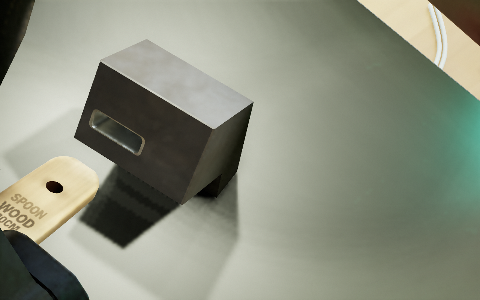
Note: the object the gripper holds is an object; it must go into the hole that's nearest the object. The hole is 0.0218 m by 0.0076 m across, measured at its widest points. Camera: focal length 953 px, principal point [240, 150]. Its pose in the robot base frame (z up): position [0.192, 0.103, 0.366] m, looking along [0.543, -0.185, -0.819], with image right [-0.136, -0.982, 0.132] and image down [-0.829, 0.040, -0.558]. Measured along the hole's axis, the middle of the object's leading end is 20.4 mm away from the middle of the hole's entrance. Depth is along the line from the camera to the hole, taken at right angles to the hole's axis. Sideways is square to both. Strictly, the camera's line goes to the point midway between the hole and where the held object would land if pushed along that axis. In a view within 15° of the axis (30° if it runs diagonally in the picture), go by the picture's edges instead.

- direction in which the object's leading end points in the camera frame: [0.41, -0.38, 0.83]
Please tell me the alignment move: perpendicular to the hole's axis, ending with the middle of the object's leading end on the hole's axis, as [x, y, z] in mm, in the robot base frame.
[4.0, -1.3, 7.4]
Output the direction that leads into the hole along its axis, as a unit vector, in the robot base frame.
[0.67, -0.57, -0.47]
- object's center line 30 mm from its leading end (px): [35, 206]
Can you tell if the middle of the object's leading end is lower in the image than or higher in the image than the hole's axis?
lower
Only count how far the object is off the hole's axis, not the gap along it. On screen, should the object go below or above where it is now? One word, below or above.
above
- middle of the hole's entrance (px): [116, 132]
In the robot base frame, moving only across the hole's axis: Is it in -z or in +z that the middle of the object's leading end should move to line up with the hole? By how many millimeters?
+z, 7.4 mm
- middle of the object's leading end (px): [84, 170]
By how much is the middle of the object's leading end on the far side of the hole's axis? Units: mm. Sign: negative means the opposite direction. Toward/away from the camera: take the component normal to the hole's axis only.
6.2
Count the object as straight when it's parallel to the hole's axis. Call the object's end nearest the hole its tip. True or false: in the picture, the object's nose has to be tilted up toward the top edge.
False
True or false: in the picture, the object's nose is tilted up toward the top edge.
True
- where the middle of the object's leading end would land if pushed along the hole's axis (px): [113, 152]
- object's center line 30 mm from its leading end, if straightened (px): [35, 200]
